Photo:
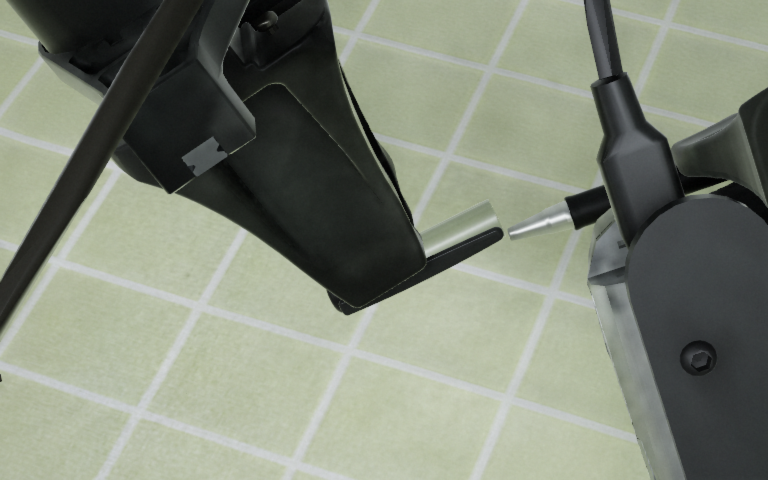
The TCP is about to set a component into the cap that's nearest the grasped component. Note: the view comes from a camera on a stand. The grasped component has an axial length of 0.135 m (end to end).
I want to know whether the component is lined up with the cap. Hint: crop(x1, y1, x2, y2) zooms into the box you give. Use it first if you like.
crop(430, 180, 590, 340)
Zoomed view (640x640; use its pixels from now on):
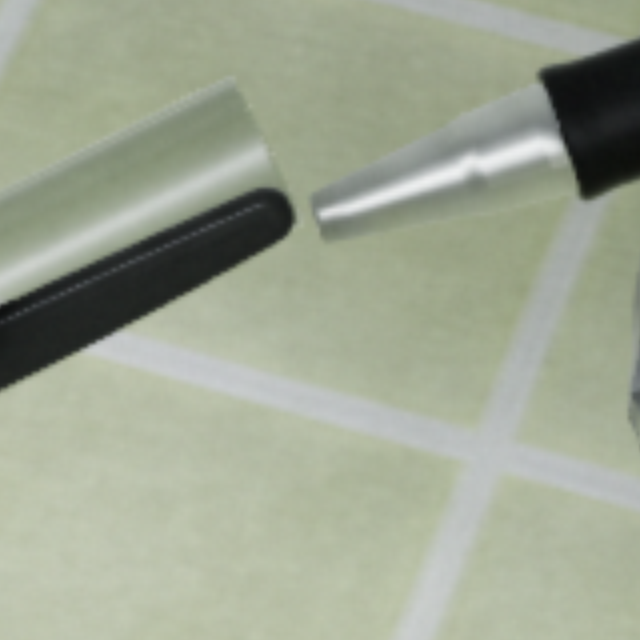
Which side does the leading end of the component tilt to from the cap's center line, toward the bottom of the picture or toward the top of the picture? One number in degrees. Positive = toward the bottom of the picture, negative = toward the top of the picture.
-7
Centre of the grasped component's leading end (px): (315, 220)
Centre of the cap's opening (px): (268, 149)
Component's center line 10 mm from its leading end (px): (473, 166)
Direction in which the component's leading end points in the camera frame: [-0.95, 0.32, 0.05]
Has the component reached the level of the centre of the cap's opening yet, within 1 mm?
Yes
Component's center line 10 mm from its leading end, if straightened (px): (465, 146)
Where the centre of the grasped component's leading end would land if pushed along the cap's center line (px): (307, 223)
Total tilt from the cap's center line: 8°
